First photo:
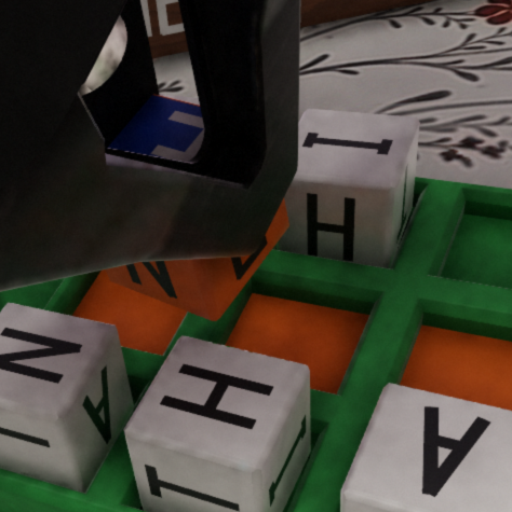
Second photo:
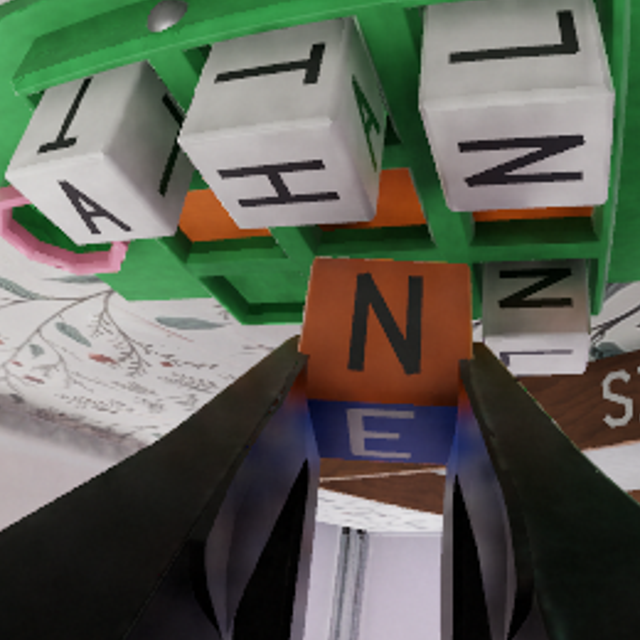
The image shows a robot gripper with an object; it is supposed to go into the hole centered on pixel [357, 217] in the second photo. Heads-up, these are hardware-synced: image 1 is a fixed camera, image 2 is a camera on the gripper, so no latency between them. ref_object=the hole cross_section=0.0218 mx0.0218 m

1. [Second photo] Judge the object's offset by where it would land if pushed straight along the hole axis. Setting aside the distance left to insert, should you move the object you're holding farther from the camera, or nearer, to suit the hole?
Farther
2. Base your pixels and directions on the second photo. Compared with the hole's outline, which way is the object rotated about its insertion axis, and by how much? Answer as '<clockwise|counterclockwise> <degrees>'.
clockwise 13
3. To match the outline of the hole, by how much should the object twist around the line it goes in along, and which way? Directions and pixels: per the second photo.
Anticlockwise, 13°.
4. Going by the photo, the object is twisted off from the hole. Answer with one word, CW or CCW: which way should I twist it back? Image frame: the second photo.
CCW
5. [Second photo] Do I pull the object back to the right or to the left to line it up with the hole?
left
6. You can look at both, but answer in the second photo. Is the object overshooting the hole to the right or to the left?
right
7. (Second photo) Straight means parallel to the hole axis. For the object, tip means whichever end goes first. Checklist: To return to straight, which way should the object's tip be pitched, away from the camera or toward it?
The tip should be pitched 9° toward the camera.
